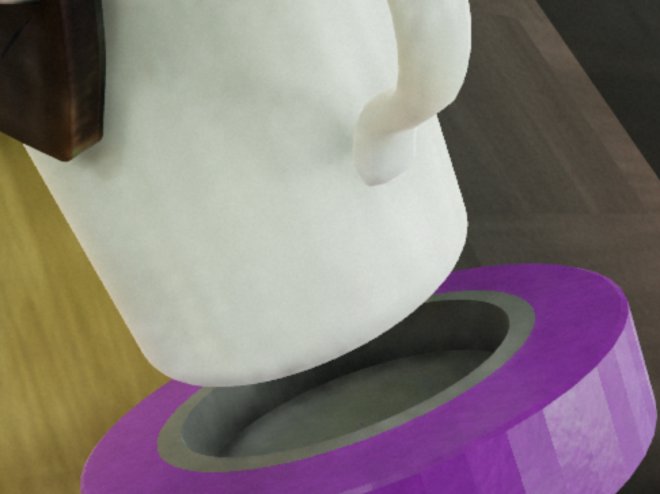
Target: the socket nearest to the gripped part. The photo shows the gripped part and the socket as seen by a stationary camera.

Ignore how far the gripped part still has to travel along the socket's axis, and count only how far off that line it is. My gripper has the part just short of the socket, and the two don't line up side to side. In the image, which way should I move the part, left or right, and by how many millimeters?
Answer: Right, 0.7 mm

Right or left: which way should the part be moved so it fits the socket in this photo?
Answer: right

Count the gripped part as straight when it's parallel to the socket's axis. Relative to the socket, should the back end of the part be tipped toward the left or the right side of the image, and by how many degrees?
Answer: Toward the right side, 3 degrees

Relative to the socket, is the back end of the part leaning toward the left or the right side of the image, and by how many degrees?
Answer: Toward the left side, 3 degrees

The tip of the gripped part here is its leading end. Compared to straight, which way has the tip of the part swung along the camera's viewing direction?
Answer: Away from the camera

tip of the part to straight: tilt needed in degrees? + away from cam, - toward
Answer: -11°

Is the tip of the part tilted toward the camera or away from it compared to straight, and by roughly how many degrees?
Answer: Away from the camera, 11°
